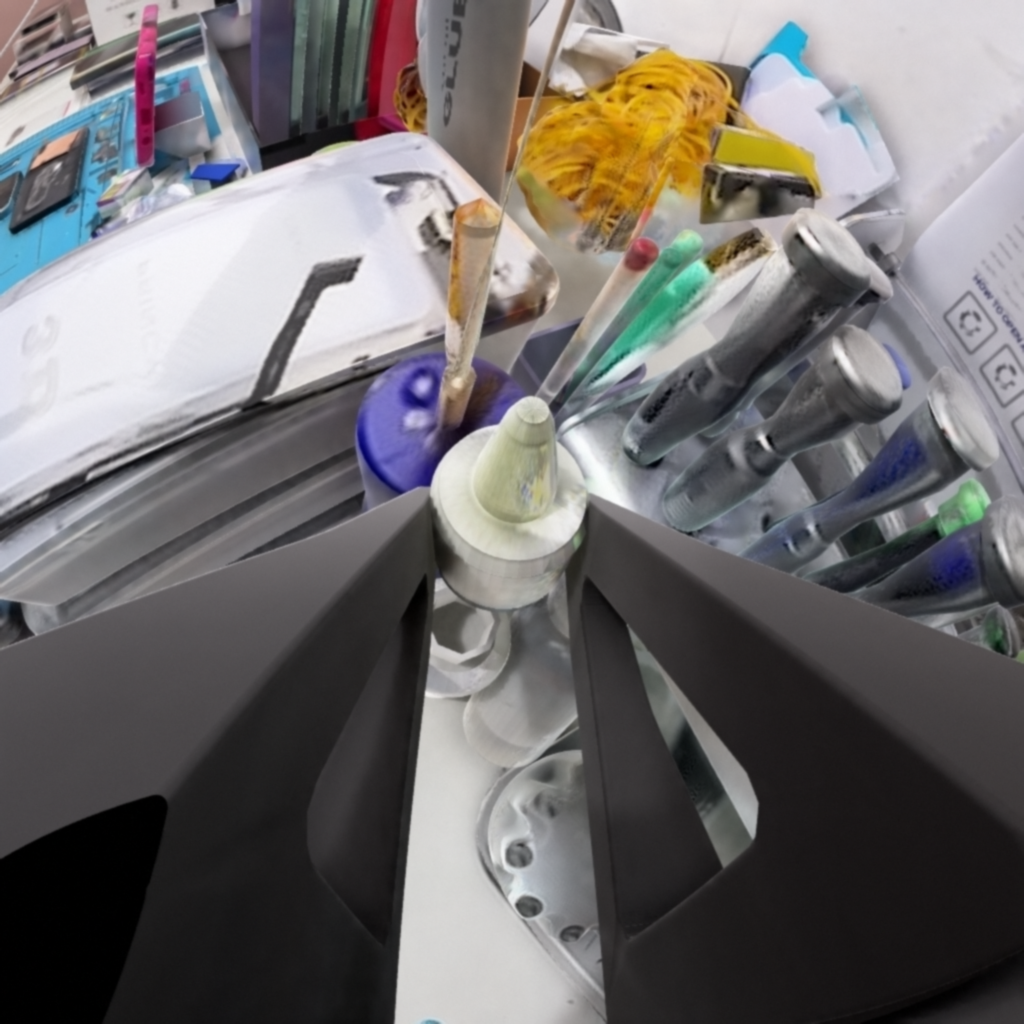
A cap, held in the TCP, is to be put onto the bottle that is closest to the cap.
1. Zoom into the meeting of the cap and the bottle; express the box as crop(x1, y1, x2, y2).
crop(340, 290, 790, 740)
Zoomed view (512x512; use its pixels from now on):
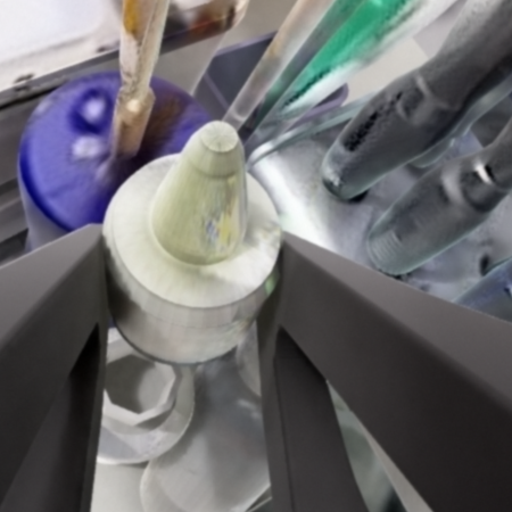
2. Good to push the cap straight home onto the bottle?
No. Swing the cap's top 5 deg to the right and 7 deg toward the bottom of the picture, pivoting on its lower end. Move the cap 3.4 mm to the left and 8.2 mm toward the bottom of the picture. Then slide it straight on.
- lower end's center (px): (180, 294)
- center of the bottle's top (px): (137, 376)
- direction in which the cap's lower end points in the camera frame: [-0.09, 0.44, 0.89]
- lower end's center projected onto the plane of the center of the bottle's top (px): (155, 337)
